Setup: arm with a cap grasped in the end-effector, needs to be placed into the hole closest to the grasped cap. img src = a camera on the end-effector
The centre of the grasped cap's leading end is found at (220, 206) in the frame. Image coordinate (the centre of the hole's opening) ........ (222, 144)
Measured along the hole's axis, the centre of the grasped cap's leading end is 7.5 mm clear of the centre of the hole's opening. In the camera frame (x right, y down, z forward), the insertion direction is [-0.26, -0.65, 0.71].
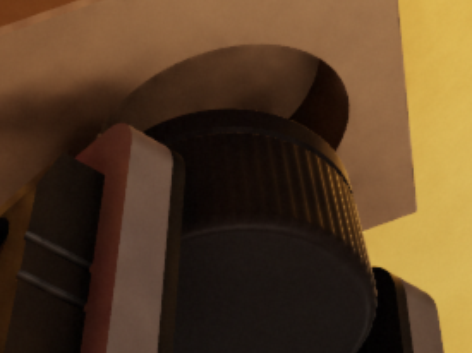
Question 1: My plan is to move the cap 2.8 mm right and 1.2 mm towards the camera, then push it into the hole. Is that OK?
No. Swing the cap's back end 9.7° right and 10.4° away from the camera, pivoting on its leading end. Then make that move, and guide it straight in.

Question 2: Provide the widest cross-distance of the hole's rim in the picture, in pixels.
270

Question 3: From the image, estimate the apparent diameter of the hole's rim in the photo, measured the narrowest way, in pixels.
169

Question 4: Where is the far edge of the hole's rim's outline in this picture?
(249, 217)

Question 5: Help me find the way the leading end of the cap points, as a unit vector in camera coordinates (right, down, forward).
[-0.05, -0.57, 0.82]

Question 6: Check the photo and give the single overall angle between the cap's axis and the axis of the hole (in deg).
14.2
